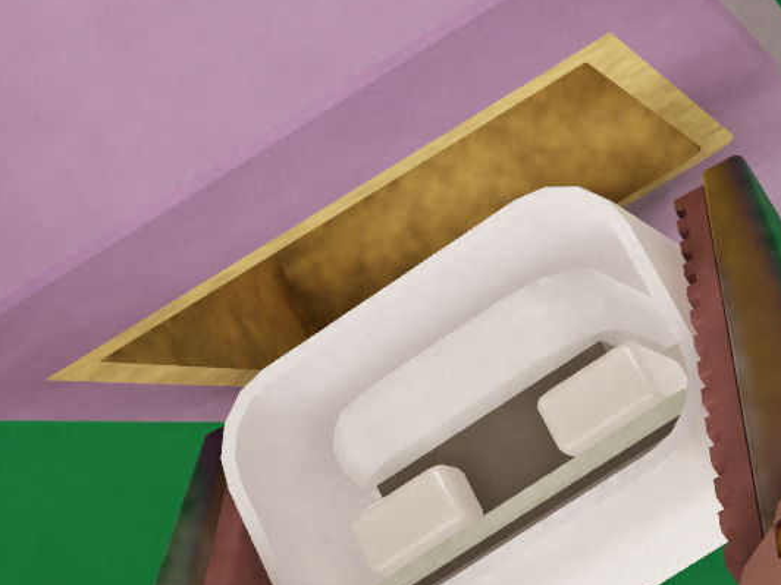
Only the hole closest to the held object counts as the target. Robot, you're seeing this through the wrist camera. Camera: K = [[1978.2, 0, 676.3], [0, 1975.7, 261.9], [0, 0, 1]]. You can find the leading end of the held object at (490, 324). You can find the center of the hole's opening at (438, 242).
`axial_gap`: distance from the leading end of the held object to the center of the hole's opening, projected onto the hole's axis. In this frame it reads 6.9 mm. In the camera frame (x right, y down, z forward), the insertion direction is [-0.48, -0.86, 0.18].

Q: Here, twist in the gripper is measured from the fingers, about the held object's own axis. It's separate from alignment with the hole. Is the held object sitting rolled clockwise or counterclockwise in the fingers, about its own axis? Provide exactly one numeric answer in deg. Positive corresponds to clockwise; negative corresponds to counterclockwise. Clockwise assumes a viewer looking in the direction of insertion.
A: -1.2
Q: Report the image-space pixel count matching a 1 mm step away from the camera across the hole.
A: 2.6
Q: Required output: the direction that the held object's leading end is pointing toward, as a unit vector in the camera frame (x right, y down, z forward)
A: [-0.47, -0.82, 0.33]
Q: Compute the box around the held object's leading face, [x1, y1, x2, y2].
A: [225, 173, 711, 443]
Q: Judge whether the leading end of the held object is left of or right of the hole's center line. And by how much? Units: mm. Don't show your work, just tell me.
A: 1 mm right
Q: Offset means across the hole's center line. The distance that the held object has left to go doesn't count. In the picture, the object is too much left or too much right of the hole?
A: Too much right
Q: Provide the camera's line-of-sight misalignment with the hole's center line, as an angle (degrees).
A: 76.0
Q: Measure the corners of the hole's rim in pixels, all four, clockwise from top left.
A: (98, 361), (585, 61), (709, 147), (329, 376)
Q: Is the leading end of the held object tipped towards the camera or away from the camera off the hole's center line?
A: away
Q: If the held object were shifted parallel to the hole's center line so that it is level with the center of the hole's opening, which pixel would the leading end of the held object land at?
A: (458, 265)
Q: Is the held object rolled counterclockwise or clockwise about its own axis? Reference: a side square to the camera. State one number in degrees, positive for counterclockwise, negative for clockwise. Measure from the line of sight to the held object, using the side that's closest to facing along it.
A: +16.7
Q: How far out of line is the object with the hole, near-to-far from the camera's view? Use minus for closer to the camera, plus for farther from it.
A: +12 mm
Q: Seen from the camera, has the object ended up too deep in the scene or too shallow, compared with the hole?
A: Too deep
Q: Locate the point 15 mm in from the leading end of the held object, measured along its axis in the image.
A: (558, 453)
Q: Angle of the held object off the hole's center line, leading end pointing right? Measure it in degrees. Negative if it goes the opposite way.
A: +0.4
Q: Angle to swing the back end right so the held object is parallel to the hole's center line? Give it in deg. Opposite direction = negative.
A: +0.4
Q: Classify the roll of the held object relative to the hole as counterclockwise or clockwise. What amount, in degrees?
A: 2.4 degrees counterclockwise
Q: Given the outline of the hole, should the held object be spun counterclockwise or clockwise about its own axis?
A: clockwise
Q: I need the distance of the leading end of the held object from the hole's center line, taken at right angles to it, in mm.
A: 12
